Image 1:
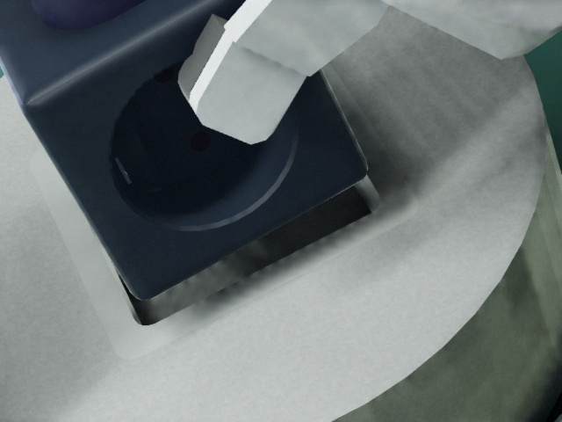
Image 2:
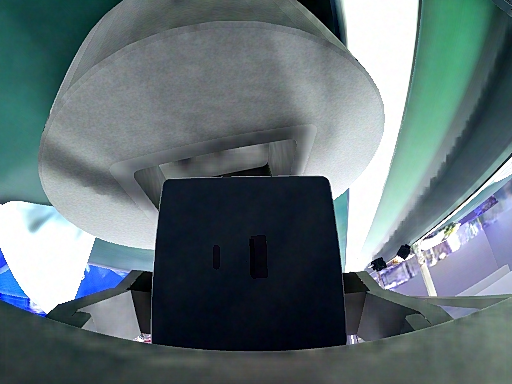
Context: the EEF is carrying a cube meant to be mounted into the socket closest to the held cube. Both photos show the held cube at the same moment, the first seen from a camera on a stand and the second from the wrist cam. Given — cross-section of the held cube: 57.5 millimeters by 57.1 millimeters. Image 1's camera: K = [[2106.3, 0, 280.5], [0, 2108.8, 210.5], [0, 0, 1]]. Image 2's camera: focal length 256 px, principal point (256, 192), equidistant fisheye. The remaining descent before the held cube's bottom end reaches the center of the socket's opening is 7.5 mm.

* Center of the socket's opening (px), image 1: (216, 181)
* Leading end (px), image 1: (222, 185)
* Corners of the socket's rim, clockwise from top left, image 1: (58, 160), (286, 45), (387, 204), (139, 331)
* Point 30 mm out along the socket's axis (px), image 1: (175, 93)
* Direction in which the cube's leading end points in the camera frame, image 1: [0.39, 0.73, 0.56]
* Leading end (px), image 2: (247, 204)
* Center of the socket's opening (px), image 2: (222, 194)
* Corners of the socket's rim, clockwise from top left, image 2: (129, 171), (298, 137), (281, 208), (174, 231)
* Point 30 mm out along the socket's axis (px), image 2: (237, 260)
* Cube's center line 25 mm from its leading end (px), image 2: (248, 263)
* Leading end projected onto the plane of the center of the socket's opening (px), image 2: (243, 189)
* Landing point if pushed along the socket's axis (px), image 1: (232, 206)

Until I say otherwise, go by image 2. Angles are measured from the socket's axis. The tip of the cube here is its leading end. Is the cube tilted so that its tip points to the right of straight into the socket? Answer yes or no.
yes

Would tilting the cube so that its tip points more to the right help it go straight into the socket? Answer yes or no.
no

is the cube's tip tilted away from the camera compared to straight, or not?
no

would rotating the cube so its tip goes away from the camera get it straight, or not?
yes

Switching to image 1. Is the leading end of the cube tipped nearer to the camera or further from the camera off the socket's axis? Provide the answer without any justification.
Nearer

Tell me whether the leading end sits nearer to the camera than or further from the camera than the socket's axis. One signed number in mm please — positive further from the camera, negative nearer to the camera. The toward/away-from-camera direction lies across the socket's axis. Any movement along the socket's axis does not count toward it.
-9.3
